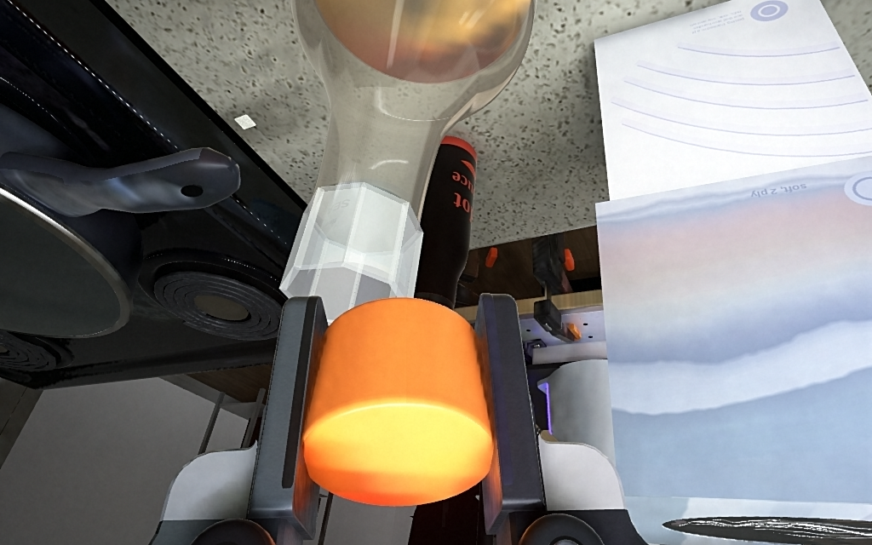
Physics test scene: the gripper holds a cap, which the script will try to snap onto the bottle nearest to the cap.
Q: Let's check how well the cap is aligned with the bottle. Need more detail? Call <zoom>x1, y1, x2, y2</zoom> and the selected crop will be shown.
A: <zoom>180, 160, 560, 540</zoom>
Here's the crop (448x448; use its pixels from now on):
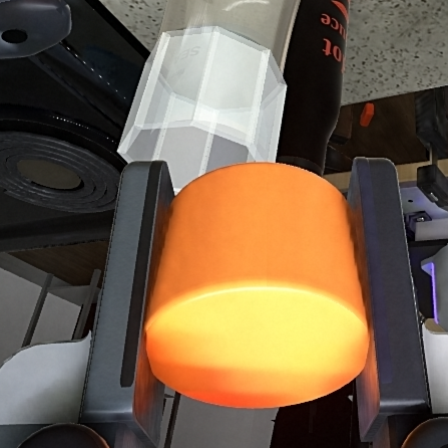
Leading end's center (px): (260, 227)
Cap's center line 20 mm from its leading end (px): (258, 338)
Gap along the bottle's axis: 7.8 mm
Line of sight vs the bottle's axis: 62 degrees
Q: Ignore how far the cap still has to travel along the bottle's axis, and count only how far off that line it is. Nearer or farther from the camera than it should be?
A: farther
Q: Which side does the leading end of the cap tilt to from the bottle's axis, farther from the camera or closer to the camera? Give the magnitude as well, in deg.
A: Farther, 18 degrees
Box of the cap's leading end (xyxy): [165, 159, 354, 283]
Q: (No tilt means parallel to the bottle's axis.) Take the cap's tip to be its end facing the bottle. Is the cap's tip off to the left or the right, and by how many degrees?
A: The left, 5°
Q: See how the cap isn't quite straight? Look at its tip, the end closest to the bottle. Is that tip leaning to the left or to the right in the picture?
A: Left
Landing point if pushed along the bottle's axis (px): (267, 185)
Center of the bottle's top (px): (195, 163)
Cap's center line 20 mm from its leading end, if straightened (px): (240, 353)
